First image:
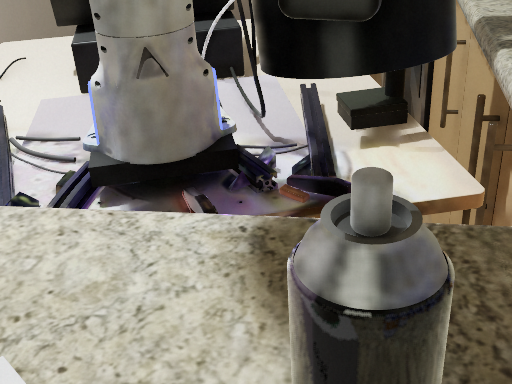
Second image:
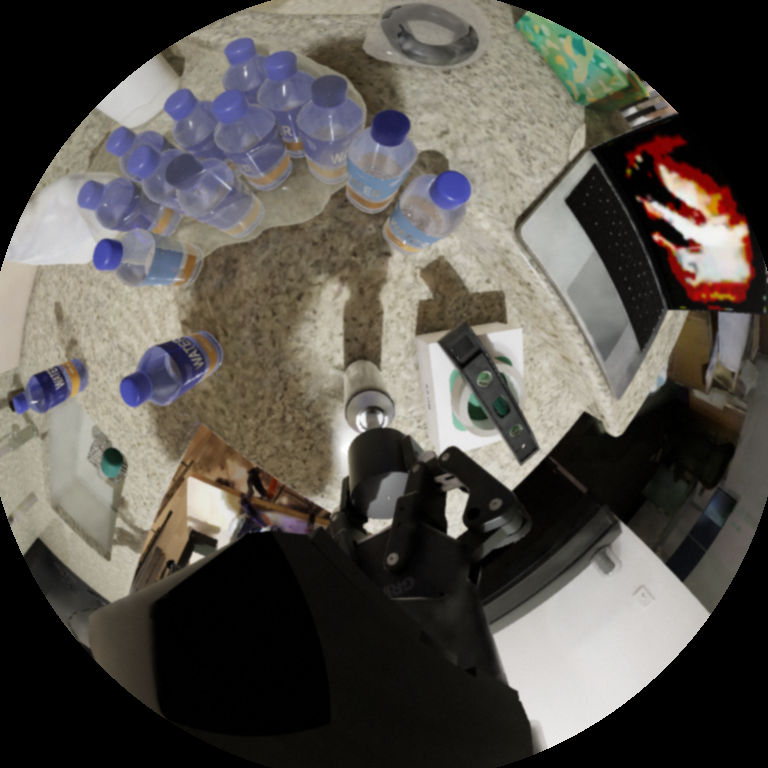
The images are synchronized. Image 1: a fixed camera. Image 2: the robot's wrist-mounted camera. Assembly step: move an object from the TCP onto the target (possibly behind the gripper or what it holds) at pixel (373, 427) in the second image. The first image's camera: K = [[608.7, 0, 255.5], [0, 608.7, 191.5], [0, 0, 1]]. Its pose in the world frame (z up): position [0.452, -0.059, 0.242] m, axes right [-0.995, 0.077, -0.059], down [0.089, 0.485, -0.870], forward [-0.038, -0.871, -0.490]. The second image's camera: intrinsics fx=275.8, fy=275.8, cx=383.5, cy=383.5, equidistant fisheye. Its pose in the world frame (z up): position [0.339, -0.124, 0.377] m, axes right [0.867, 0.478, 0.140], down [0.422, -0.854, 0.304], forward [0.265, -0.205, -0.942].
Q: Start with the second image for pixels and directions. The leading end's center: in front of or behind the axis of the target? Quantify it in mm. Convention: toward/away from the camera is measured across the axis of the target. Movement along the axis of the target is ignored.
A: Behind, 6.8 mm

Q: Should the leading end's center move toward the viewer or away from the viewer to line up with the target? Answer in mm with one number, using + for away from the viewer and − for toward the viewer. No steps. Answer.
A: -6.8

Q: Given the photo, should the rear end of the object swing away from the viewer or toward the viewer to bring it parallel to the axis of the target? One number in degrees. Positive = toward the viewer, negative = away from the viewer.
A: 8
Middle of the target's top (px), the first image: (372, 174)
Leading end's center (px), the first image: (355, 55)
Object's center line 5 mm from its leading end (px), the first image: (354, 36)
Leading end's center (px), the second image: (379, 453)
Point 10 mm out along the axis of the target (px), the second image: (374, 432)
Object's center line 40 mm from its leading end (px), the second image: (387, 490)
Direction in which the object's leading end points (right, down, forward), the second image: [-0.14, -0.44, 0.89]
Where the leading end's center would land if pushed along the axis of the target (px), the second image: (375, 433)
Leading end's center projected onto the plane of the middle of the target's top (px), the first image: (353, 167)

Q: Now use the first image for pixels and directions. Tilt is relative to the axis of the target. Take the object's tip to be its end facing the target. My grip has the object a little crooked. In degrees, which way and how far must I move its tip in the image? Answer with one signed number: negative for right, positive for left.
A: 6°

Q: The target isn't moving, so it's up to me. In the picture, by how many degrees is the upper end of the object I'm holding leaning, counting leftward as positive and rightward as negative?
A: 6°

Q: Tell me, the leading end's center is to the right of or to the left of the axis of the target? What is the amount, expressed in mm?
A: Left, 5.5 mm

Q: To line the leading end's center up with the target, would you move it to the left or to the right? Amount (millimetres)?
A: Right, 5.5 mm
